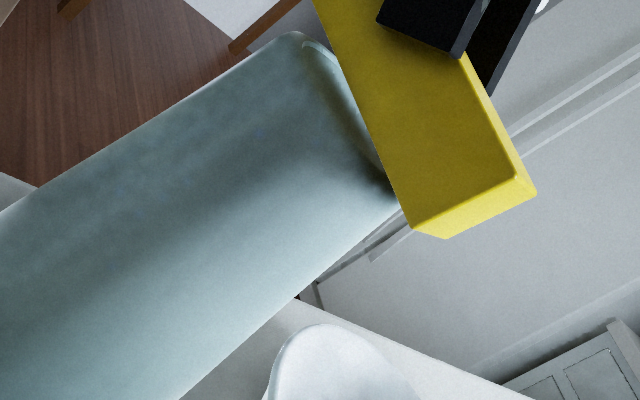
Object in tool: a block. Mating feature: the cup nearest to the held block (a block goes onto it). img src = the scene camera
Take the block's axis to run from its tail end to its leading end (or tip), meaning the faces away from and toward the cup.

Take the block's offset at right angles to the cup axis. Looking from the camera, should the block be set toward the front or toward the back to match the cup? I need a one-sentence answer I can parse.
It should be set toward the back.
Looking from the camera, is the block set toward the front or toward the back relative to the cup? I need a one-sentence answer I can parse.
It is set toward the front.
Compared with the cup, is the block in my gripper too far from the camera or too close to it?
It's too close to the camera.
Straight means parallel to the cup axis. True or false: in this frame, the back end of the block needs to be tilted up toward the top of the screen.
True
